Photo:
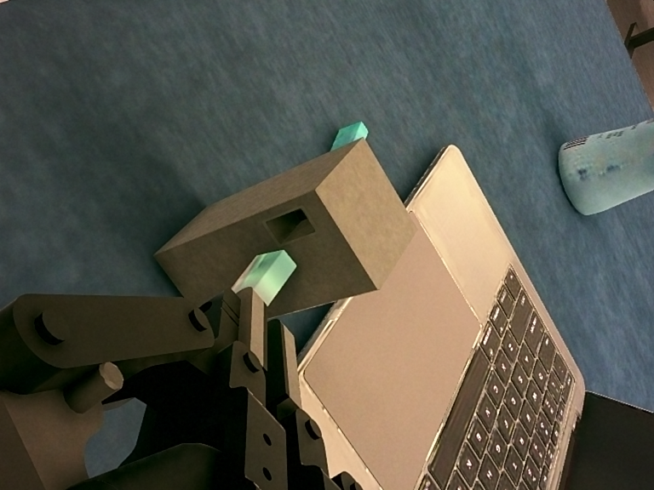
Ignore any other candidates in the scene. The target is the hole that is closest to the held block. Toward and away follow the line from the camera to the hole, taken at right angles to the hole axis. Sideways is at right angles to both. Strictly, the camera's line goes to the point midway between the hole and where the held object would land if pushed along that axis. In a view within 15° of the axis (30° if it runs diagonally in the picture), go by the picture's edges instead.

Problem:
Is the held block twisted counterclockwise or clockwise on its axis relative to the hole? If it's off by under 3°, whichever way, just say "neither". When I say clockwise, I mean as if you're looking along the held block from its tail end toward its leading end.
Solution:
neither
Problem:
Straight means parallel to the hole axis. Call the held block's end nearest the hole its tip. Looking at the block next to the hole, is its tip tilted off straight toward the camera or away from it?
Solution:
Its tip is tilted off toward the camera.
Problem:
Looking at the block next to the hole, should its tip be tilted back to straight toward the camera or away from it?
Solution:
Its tip should be tilted back away from the camera.
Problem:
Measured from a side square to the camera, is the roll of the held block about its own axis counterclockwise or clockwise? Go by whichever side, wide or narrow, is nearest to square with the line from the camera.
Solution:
clockwise
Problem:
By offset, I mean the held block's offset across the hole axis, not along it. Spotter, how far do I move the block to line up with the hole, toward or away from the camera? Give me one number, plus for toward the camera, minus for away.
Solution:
+9.9 mm
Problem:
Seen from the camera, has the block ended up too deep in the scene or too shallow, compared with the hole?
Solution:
Too deep
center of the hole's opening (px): [290, 226]
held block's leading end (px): [276, 260]
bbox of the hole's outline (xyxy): [265, 207, 316, 244]
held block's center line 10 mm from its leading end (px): [260, 281]
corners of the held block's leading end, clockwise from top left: [256, 254], [283, 248], [297, 265], [270, 270]
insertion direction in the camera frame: [0.42, -0.54, 0.73]
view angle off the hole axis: 44°
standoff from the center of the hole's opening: 5.6 mm
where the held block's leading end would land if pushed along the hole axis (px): [284, 250]
